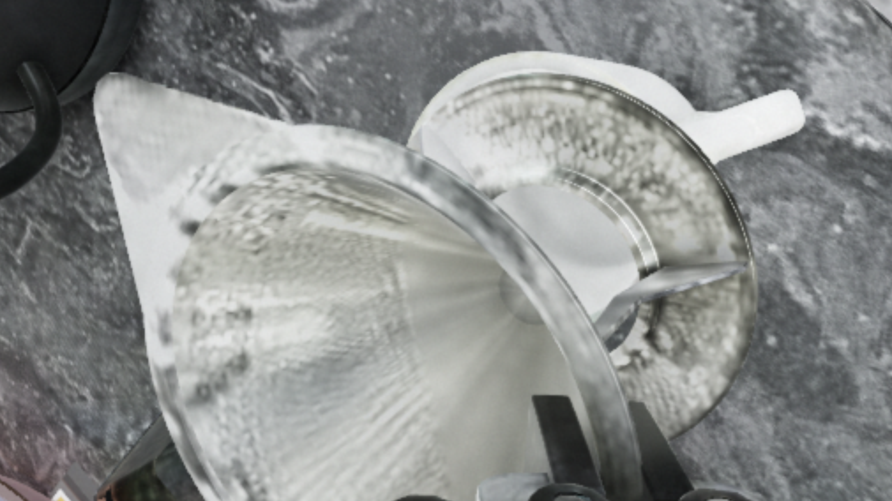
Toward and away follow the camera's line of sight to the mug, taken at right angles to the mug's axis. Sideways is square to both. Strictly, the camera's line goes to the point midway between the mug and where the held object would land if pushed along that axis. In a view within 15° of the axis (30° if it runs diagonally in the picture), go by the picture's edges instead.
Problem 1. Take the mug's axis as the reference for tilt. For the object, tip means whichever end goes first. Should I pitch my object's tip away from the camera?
Yes.
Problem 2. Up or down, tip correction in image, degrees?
Down 3°
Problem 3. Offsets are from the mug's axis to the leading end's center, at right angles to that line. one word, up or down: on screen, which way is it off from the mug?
down
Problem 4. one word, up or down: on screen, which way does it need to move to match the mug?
up
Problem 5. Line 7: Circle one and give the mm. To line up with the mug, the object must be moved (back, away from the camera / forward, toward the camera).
Back, away from the camera, 5.2 mm
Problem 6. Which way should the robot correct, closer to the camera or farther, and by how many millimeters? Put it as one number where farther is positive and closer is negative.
+5.2 mm
